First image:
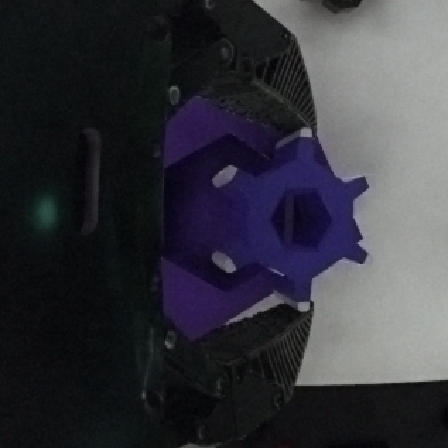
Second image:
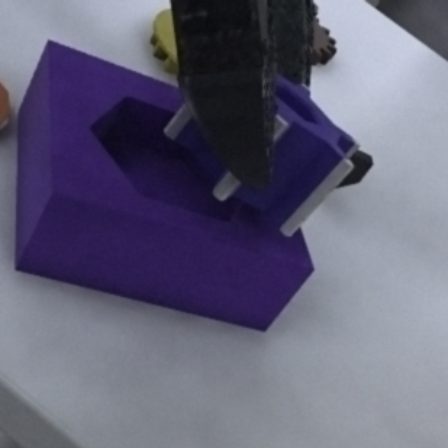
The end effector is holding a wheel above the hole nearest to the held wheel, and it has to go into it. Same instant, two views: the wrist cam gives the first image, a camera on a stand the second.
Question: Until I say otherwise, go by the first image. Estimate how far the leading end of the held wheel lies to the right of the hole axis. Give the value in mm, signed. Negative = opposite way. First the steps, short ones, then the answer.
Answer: Leading end at (277, 219), hole at (226, 214)
Gap along the axis ≈ 9.4 mm
Pushed straight in, it lands at (275, 216)
Its miss has a component of 48.4 px right
Scale that way ≈ 2.04 px/mm
Offset = 48.4 / 2.04 = 23.7 mm
=> 23.7
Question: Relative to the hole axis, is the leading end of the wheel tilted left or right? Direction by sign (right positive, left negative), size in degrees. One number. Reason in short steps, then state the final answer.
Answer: Leading end at (277, 219)
30 mm back along its center line: (297, 219)
If it were straight, that would be at (289, 232)
The difference has a component of 10.0 px right
At about 2.43 px/mm, that's 10.0 / 2.43 = 4.1 mm
Its rear end leans asin(4.1 / 30) = 8° that way, so its leading end points left
=> -8
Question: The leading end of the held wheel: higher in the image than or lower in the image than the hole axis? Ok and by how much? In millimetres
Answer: lower, 3.8 mm
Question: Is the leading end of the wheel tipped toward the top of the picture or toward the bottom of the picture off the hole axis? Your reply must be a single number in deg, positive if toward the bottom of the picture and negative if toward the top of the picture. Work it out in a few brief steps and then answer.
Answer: Leading end at (277, 219)
30 mm back along its center line: (297, 219)
If it were straight, that would be at (289, 232)
The difference has a component of 11.5 px toward the top of the picture
At about 2.47 px/mm, that's 11.5 / 2.47 = 4.7 mm
Its rear end leans asin(4.7 / 30) = 9° that way, so its leading end points toward the bottom of the picture
=> 9
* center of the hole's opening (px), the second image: (176, 156)
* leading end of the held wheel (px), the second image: (235, 172)
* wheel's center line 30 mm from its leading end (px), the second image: (283, 115)
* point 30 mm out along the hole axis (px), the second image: (210, 97)
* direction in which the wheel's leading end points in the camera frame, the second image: [-0.59, 0.67, 0.45]
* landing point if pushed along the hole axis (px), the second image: (224, 189)
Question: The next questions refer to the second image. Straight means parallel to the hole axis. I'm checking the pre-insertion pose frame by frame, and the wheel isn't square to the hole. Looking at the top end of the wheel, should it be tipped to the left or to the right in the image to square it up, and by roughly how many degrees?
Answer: To the left, about 7°
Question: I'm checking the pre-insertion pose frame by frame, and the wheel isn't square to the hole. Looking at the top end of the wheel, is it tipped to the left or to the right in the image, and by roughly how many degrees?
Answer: To the right, about 7°
